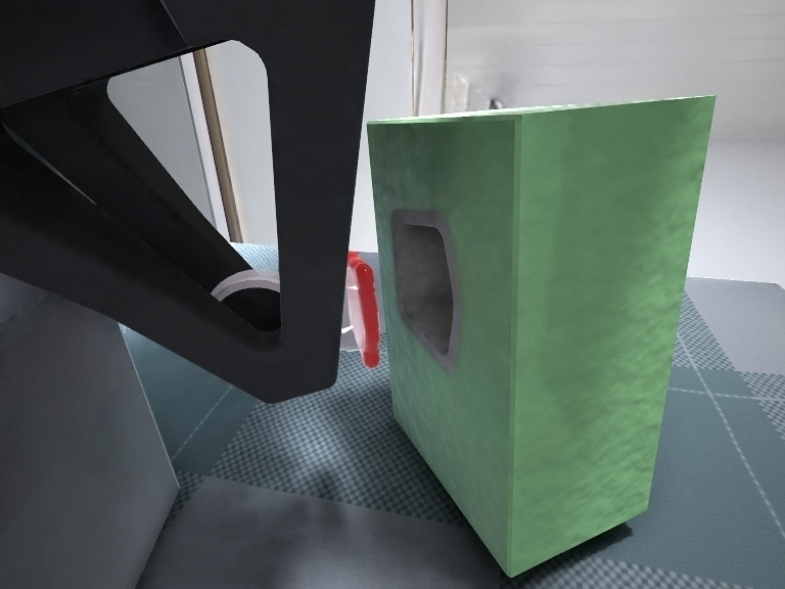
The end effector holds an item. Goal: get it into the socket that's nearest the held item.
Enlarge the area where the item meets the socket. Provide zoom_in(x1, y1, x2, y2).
zoom_in(170, 100, 510, 440)
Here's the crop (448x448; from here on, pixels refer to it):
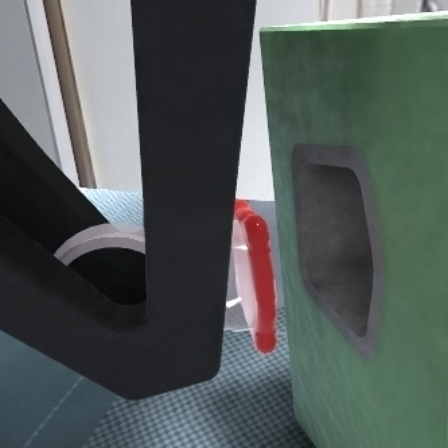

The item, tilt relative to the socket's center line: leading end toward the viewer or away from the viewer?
Toward

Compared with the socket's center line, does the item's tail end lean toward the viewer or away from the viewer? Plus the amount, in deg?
Away, 7°

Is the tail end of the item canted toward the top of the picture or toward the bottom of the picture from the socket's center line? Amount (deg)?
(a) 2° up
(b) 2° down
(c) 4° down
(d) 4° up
d

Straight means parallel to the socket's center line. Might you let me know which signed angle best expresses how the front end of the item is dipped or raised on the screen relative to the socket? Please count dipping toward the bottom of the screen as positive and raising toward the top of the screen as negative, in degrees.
+4°
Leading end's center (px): (264, 270)
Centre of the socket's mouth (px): (333, 243)
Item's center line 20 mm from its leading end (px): (131, 291)
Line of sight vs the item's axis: 80°
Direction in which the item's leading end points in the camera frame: [0.96, -0.15, 0.22]
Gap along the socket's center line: 12.6 mm
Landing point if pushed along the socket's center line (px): (337, 253)
